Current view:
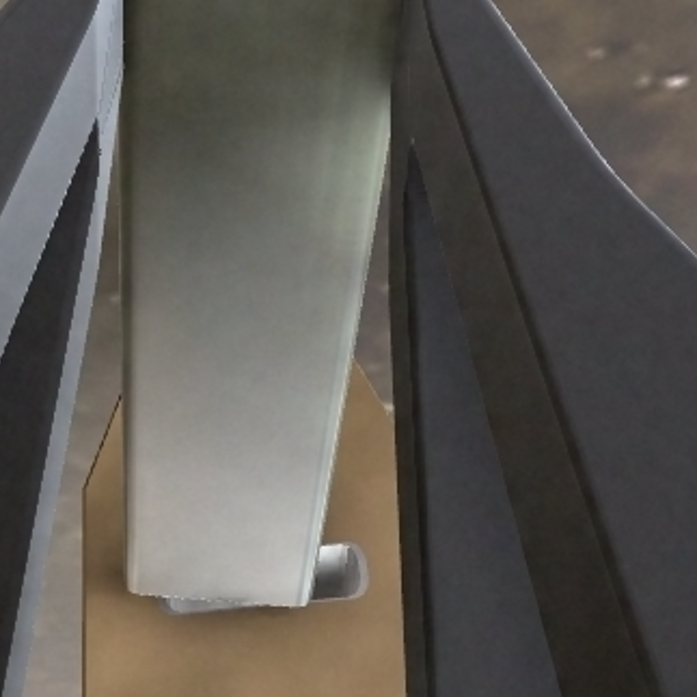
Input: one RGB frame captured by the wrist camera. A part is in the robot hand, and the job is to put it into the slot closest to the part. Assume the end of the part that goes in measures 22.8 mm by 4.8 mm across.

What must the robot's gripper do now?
Swing the part's back end 4° away from the camera, pivoting on its leading end. Roll it 9° counterclockwise, as seen from its back end. Move the part 5 mm right and 2 mm away from the camera. Then guide it straight in.
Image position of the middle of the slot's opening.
(262, 577)
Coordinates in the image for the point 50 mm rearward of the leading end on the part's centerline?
(234, 375)
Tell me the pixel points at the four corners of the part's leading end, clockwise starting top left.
(128, 558), (311, 573), (310, 613), (123, 598)
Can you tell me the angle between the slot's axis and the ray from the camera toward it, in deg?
25°
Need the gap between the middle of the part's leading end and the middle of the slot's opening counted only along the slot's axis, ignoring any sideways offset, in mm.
1 mm
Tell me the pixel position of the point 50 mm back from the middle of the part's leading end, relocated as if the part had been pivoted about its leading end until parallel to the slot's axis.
(231, 345)
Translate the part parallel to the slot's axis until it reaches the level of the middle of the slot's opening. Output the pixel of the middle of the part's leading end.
(218, 590)
